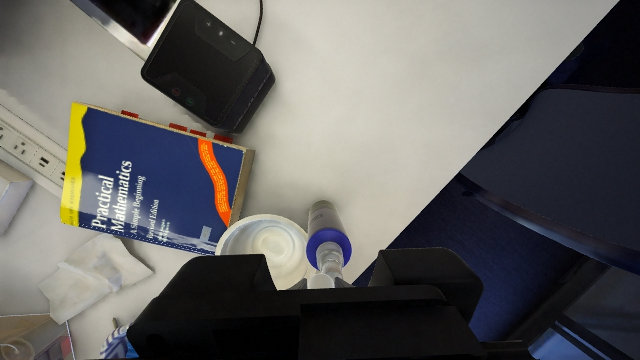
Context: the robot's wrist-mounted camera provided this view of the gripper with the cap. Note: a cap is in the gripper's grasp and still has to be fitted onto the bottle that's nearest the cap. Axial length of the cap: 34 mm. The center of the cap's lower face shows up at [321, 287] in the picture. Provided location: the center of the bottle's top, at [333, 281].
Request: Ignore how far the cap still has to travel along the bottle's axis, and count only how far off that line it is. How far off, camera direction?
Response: 1.8 mm too far from the camera.
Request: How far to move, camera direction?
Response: 1.8 mm toward the camera.
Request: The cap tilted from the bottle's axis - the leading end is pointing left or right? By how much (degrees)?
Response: 0.0°
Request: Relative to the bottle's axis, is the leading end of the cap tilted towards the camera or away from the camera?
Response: Away
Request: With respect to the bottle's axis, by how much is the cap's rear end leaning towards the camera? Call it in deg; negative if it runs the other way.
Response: 14.5
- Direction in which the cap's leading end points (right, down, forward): [-0.01, 0.12, 0.99]
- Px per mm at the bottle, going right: 1.2
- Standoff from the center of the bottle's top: 2.7 mm
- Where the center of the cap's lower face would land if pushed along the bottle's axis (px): [321, 285]
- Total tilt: 14.5°
